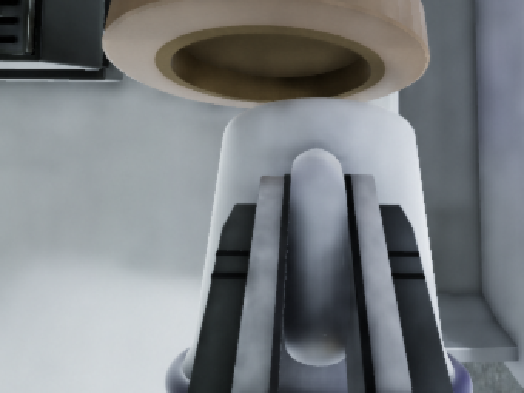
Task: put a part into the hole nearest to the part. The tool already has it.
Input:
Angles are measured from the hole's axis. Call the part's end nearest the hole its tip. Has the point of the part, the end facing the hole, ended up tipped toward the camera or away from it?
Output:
Away from it
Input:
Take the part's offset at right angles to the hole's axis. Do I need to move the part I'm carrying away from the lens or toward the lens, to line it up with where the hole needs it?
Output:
I need to move it toward the lens.
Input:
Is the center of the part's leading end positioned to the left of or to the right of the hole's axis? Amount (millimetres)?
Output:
Right, 20 mm
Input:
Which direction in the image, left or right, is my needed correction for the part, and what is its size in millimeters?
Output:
Left, 20 mm
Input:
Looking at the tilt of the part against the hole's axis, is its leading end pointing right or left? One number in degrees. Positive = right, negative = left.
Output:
1
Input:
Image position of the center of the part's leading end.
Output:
(318, 130)
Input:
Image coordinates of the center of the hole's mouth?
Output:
(273, 76)
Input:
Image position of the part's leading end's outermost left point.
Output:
(231, 127)
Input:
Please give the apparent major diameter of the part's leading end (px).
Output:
177 px
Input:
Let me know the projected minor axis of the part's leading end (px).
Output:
58 px
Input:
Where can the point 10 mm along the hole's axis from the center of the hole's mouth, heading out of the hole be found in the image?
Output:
(272, 99)
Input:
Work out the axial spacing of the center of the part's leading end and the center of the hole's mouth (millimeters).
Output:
21 mm
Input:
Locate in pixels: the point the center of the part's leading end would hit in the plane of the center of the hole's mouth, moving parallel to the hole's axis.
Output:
(318, 85)
